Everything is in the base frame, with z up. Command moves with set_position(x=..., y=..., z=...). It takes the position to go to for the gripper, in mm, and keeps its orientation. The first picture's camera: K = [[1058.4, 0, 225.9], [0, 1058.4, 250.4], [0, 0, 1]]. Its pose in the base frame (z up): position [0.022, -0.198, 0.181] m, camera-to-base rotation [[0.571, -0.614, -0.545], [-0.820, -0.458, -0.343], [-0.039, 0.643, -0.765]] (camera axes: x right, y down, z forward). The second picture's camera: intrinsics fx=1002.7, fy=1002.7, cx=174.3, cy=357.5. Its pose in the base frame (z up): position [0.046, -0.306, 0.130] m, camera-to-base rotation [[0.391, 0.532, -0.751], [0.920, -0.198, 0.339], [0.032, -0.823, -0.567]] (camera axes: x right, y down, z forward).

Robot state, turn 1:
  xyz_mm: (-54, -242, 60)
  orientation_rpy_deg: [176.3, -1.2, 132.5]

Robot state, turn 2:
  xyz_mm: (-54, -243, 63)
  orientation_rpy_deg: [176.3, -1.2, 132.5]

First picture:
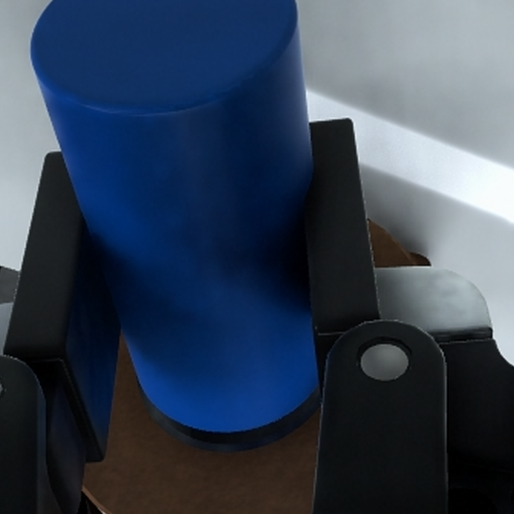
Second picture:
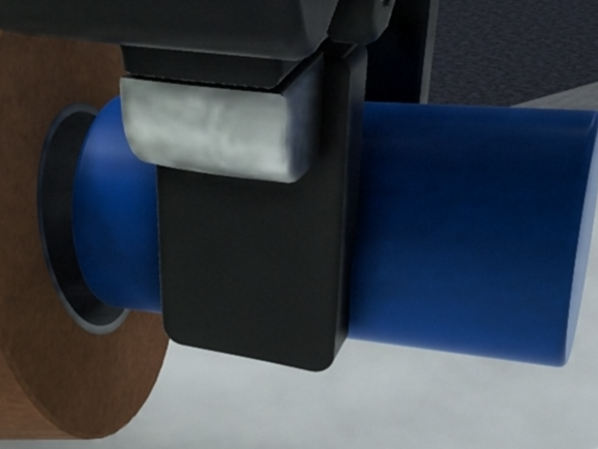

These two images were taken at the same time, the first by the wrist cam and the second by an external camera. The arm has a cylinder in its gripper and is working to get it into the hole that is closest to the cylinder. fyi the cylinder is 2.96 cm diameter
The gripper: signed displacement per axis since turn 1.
(0, -1, 3)
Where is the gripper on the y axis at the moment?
-243
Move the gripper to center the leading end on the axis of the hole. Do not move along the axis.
set_position(x=-54, y=-242, z=61)
